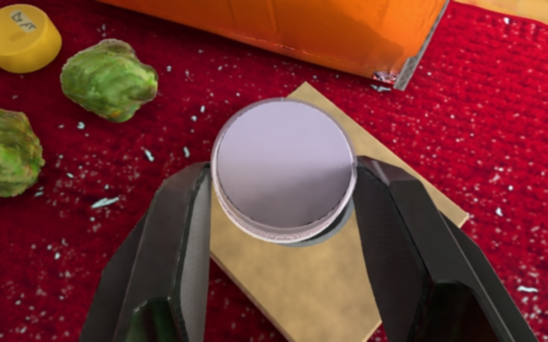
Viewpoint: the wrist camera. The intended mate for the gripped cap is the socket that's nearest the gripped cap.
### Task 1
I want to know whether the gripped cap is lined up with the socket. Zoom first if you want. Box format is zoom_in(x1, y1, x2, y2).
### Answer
zoom_in(190, 42, 490, 342)
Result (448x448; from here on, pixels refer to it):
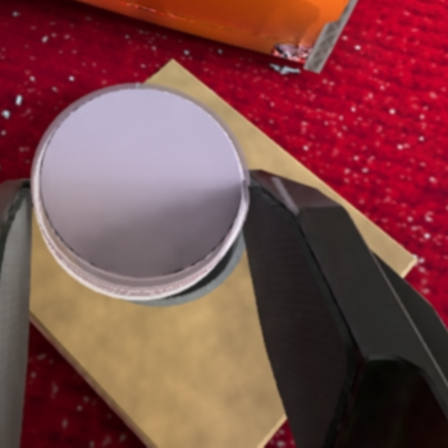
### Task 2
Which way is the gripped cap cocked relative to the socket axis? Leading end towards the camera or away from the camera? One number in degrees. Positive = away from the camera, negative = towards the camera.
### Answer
3
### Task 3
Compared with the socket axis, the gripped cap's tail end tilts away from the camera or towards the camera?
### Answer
Towards
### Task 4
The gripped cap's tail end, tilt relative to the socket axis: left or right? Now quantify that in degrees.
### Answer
Right, 1°
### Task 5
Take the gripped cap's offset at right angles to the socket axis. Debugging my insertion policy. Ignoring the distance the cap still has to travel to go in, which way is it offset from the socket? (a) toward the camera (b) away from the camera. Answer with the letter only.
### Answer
a
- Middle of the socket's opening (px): (156, 215)
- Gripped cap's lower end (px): (136, 202)
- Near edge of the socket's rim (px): (143, 297)
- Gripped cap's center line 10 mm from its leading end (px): (140, 184)
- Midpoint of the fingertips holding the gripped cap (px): (137, 189)
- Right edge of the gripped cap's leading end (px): (234, 219)
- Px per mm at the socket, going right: 4.1
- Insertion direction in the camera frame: [-0.03, 0.39, 0.92]
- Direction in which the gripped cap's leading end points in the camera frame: [-0.04, 0.34, 0.94]
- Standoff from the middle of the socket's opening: 28 mm
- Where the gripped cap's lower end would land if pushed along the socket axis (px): (131, 247)
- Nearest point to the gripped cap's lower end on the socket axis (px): (167, 164)
